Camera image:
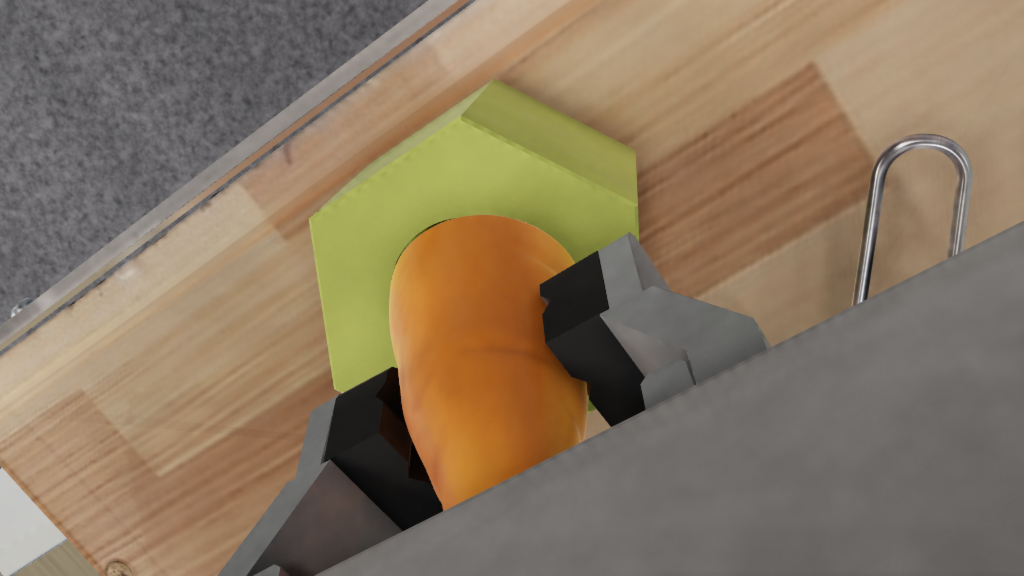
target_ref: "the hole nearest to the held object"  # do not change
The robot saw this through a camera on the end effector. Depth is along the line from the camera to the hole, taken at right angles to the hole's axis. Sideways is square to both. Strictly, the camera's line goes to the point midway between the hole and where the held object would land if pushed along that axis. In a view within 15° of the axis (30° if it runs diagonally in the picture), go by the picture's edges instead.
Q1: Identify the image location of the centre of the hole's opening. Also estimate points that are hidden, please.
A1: (477, 303)
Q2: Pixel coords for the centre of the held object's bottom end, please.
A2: (486, 297)
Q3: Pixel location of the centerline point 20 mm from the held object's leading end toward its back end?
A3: (488, 372)
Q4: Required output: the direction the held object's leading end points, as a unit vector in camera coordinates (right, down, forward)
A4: [-0.04, -0.54, 0.84]
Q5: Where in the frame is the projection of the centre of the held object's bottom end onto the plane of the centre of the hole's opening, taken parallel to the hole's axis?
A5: (497, 269)
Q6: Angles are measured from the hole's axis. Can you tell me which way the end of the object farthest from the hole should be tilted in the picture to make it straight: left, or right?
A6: Left
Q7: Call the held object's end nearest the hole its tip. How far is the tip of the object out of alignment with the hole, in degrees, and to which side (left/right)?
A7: 12 degrees, left
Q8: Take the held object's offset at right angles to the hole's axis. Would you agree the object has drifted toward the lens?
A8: Yes
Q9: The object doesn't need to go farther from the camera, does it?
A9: Yes, it does.
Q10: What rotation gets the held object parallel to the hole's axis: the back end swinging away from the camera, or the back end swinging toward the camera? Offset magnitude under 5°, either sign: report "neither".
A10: toward
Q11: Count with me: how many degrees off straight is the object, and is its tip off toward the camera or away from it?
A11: 9 degrees, toward the camera.
